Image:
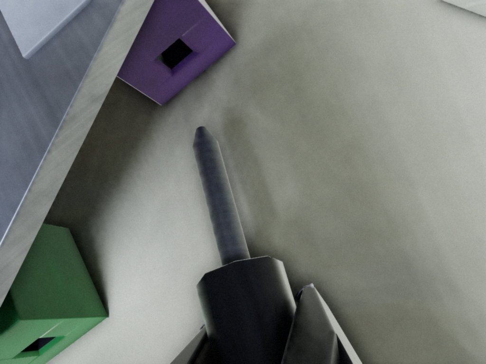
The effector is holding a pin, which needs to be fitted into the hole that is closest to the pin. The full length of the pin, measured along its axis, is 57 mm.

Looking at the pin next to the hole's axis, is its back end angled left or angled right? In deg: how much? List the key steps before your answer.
Leading end at x=200, y=128
30 mm back along its center line: x=240, y=276
If it were straight, that would be at x=281, y=258
The difference has a component of 44.3 px left
At about 5.91 px/mm, that's 44.3 / 5.91 = 7.5 mm
Its back end leans asin(7.5 / 30) = 14° that way, so its leading end points right
Answer: 14° left
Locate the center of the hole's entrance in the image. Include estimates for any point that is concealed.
x=176, y=56
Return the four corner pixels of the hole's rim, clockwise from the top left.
x=156, y=59, x=179, y=39, x=194, y=52, x=173, y=71
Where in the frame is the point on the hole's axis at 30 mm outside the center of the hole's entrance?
x=247, y=167
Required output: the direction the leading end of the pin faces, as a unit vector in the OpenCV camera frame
[-0.26, -0.88, 0.41]
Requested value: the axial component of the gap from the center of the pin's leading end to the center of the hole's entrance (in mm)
17.9
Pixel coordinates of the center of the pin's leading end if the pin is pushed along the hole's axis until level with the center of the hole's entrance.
x=160, y=64
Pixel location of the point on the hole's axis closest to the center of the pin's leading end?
x=216, y=119
